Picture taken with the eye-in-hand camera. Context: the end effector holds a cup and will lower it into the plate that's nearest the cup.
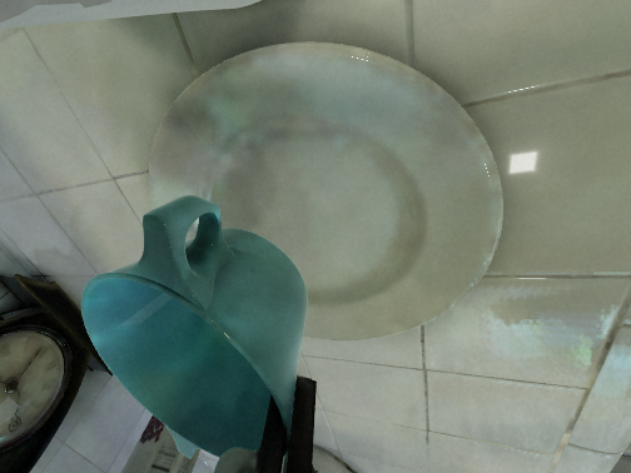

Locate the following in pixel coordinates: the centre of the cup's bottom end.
(250, 280)
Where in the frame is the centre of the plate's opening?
(296, 238)
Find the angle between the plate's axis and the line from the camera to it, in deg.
40°
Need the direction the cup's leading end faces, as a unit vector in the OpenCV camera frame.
[0.45, -0.47, 0.76]
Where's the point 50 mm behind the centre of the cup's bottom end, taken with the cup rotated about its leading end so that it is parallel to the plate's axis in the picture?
(210, 363)
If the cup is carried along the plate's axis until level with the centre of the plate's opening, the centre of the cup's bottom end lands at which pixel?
(271, 235)
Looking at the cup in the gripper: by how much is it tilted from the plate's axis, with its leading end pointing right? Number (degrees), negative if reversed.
9
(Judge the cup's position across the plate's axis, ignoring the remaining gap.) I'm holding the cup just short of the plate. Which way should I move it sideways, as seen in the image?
Right.
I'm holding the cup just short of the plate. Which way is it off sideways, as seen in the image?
Left.
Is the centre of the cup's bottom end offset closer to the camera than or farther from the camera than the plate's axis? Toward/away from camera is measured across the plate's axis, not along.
Farther
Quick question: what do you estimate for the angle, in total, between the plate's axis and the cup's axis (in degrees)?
10°
